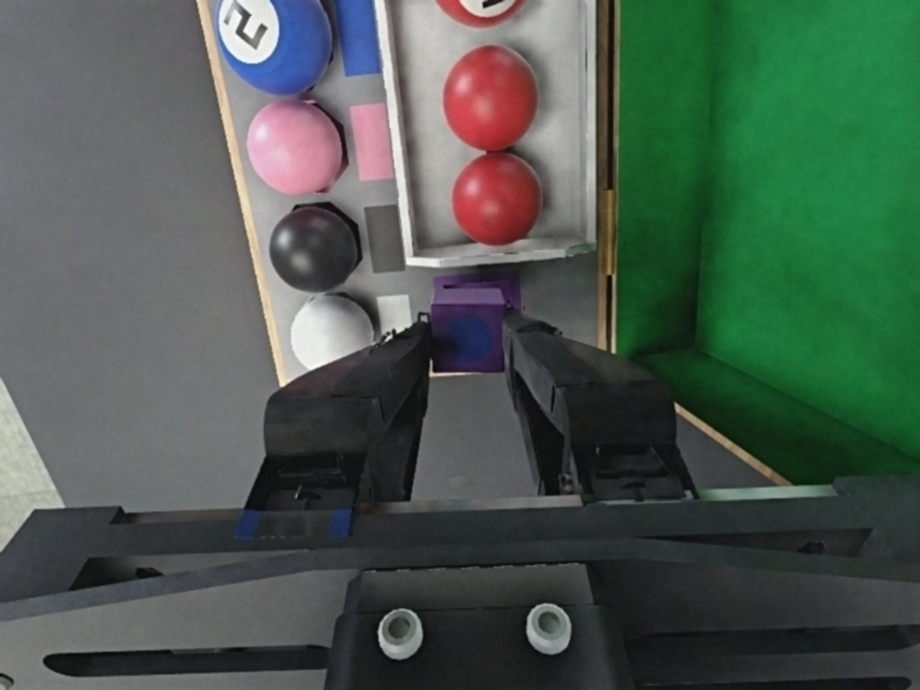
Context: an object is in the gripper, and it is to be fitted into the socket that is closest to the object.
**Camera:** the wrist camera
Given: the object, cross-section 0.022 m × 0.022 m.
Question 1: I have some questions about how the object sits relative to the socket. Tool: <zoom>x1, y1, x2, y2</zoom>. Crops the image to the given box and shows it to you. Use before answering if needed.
<zoom>390, 240, 540, 390</zoom>
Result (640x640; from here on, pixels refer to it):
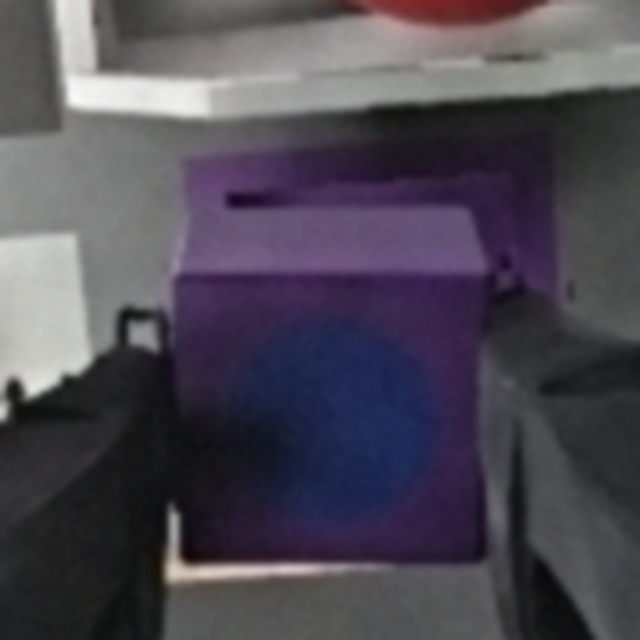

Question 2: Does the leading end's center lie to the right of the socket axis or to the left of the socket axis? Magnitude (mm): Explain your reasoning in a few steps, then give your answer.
Leading end at (329, 340), socket at (378, 319)
Gap along the axis ≈ 21.2 mm
Pushed straight in, it lands at (332, 272)
Its miss has a component of 46.0 px to the left
Scale that way ≈ 11.31 px/mm
Offset = 46.0 / 11.31 = 4.1 mm
Answer: left, 4.1 mm

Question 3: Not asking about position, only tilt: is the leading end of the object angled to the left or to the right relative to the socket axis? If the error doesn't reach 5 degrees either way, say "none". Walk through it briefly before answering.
Leading end at (329, 340)
20 mm back along its center line: (331, 415)
If it were straight, that would be at (326, 421)
The difference has a component of 5.2 px to the right
At about 14.08 px/mm, that's 5.2 / 14.08 = 0.4 mm
Its tail end leans asin(0.4 / 20) = 1° that way, so its leading end points to the left
Answer: none

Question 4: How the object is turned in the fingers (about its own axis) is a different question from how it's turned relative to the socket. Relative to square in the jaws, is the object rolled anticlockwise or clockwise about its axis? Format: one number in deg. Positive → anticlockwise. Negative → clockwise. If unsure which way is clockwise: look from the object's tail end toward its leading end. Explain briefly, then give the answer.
Across its leading end, its midline runs from (190, 342) to (468, 339)
Square in the fingers, that would run from (191, 347) to (468, 334)
So it's rolled about 2° clockwise
Answer: -2

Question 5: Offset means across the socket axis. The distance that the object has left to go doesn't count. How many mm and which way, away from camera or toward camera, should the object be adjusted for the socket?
4.4 mm away from the camera.

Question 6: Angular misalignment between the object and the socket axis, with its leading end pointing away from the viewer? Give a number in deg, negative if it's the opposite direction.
1

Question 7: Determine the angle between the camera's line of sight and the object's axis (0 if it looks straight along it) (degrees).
15 degrees

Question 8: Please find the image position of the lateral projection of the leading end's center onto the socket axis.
(380, 393)

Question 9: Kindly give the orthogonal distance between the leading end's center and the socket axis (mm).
6.0 mm
